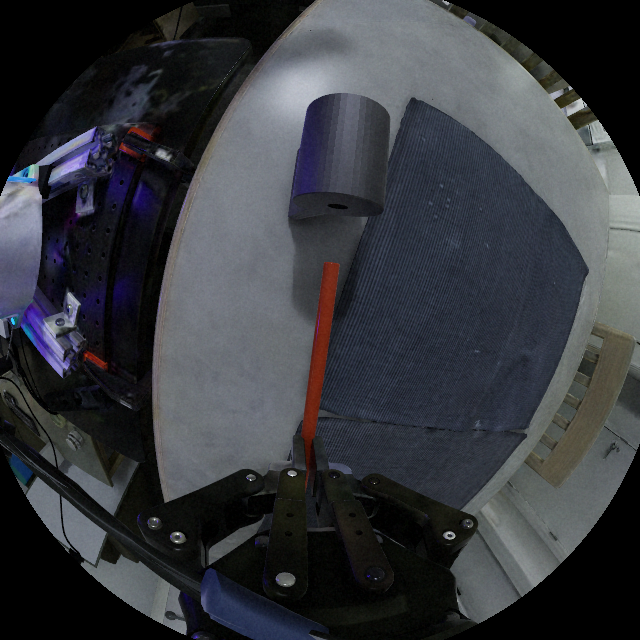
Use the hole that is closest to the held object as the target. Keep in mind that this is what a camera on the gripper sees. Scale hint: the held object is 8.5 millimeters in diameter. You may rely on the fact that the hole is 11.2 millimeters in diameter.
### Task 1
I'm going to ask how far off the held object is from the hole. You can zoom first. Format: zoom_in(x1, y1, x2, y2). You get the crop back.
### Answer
zoom_in(250, 180, 420, 350)
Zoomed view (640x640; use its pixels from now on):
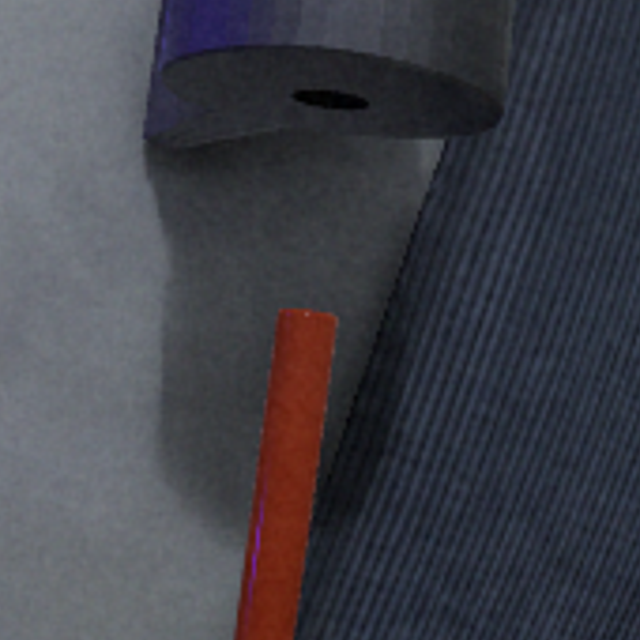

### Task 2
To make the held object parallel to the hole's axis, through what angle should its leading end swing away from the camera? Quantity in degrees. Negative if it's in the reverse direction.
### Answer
-8

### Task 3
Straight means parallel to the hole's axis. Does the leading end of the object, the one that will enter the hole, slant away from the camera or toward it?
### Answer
away

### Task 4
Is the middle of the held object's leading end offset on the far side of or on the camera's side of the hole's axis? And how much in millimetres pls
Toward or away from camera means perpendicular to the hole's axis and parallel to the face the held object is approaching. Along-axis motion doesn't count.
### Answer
Can't tell exactly from this view: probably between 9 mm to the camera's side and 1 mm to the far side. I'd look again from closer, or from another side.
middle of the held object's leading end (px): x=307, y=313
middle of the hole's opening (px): x=330, y=100
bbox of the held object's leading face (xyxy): [277, 308, 337, 319]
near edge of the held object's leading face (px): x=308, y=310
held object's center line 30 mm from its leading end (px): x=279, y=525
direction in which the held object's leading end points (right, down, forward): [0.13, -0.98, -0.12]
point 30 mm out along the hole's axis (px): x=306, y=303
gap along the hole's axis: 31 mm
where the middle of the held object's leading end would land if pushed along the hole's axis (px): x=334, y=96
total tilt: 8°
